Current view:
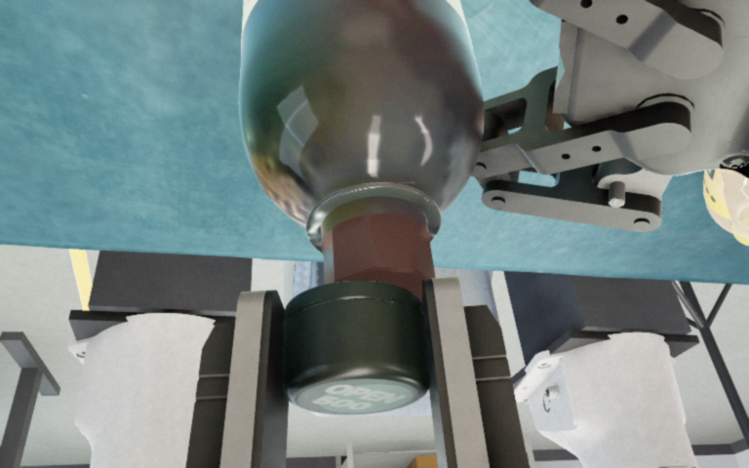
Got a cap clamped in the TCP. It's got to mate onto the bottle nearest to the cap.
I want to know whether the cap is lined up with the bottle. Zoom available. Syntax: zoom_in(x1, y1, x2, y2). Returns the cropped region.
zoom_in(200, 178, 490, 468)
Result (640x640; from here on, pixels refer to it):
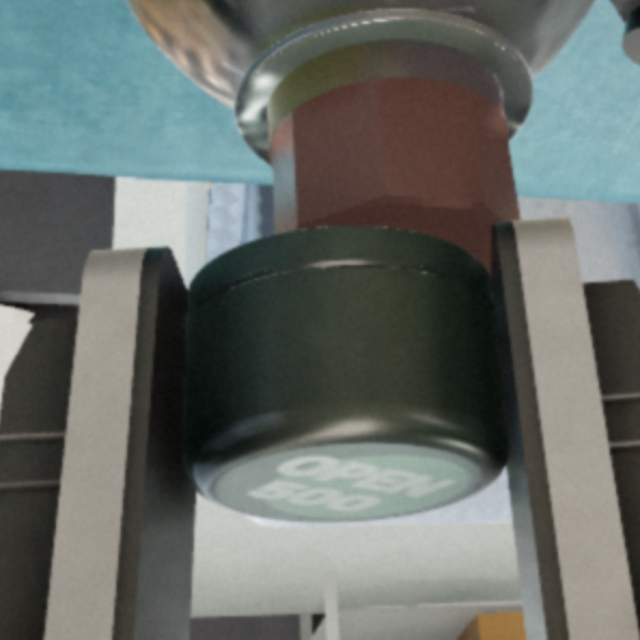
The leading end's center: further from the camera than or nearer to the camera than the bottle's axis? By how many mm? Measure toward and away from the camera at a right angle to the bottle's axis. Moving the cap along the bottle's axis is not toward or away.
0 mm
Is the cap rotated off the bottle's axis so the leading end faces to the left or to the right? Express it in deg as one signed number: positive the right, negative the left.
1
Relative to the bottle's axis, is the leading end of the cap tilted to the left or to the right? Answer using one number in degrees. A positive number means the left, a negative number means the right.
-1
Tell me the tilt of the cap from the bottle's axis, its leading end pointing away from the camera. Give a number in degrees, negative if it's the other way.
-2
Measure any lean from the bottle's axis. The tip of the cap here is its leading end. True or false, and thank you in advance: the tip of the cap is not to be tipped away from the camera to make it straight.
False
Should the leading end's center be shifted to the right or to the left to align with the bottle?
right
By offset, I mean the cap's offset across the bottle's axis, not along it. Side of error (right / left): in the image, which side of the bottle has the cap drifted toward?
Left
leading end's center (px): (340, 293)
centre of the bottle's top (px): (399, 258)
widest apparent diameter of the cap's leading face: 304 px
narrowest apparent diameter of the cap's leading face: 126 px
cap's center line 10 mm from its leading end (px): (343, 391)
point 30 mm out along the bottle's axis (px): (428, 565)
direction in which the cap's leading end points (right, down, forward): [-0.05, -0.85, 0.52]
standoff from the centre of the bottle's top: 3 mm
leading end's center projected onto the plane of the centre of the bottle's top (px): (338, 263)
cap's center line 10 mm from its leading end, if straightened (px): (346, 389)
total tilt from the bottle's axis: 3 deg
